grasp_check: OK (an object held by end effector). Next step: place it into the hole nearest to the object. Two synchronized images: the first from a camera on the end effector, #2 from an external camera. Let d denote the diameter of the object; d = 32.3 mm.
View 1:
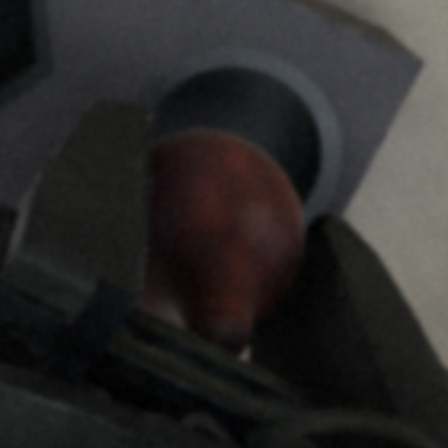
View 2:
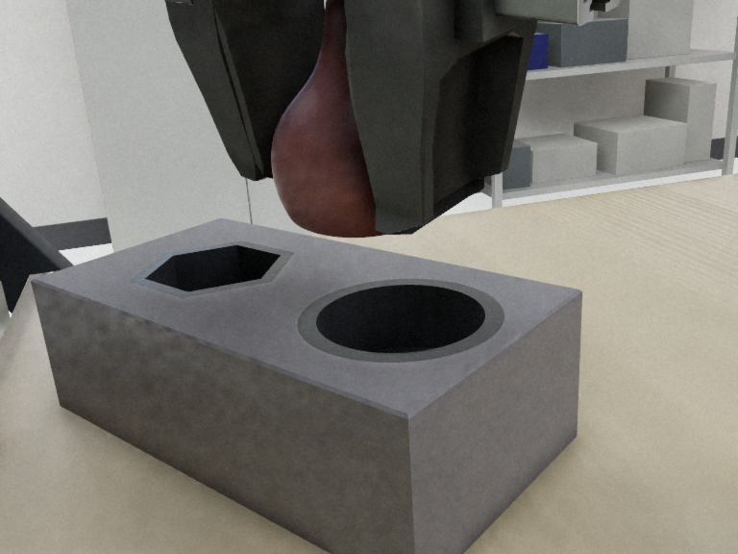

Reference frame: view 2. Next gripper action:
Swing the object's back end 8.6° away from the camera, pivoting on its leading end. Move the object 7 mm right. Then push it straight in.
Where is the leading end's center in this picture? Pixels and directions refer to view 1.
[199, 203]
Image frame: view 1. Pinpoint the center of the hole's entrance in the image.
[231, 153]
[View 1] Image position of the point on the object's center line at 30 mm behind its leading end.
[214, 303]
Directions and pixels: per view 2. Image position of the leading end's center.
[359, 206]
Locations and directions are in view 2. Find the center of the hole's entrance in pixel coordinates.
[400, 315]
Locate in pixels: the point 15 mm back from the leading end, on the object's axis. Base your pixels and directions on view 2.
[356, 131]
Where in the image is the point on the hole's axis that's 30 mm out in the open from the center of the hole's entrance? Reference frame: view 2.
[392, 171]
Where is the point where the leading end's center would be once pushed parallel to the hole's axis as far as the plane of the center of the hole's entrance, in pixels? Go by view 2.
[367, 317]
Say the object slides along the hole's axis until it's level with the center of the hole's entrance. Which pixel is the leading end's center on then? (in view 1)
[198, 162]
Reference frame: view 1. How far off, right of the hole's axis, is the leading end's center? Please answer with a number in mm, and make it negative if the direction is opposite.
-7
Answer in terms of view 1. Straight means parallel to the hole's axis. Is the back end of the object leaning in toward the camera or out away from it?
away
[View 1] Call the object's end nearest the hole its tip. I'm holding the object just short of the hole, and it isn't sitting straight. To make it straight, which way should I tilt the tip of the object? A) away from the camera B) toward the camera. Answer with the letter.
A
